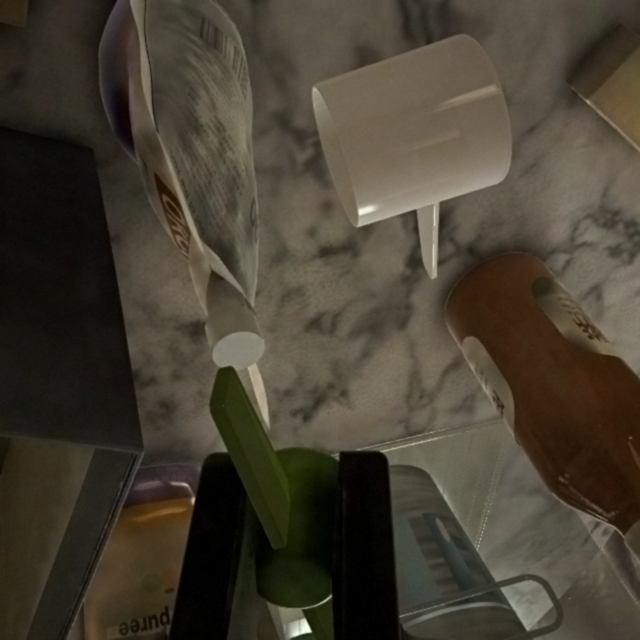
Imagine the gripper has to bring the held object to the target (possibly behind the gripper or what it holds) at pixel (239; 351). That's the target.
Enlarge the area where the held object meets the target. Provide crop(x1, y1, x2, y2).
crop(130, 290, 480, 640)
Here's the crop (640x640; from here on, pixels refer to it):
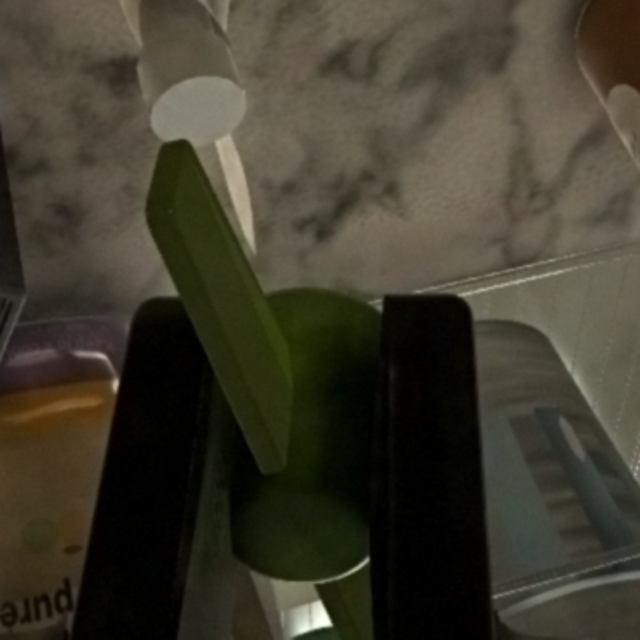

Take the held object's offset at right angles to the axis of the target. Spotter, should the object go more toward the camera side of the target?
Yes

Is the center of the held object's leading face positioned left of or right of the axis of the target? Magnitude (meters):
right, 0.0035 m

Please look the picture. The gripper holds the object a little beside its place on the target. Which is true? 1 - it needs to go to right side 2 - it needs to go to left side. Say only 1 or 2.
2

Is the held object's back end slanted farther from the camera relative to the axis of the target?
no

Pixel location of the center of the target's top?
(199, 112)

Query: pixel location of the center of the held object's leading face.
(310, 346)

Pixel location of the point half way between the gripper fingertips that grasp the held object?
(304, 369)

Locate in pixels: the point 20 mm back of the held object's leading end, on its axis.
(296, 533)

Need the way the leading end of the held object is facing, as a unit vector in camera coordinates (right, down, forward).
[0.03, -0.55, 0.84]

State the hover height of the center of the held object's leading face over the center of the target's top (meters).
0.0269 m

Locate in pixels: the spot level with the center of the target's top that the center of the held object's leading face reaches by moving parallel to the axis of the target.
(242, 136)

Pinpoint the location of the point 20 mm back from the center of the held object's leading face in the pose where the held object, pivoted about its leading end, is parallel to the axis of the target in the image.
(376, 550)

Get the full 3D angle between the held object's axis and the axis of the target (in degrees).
20.7°
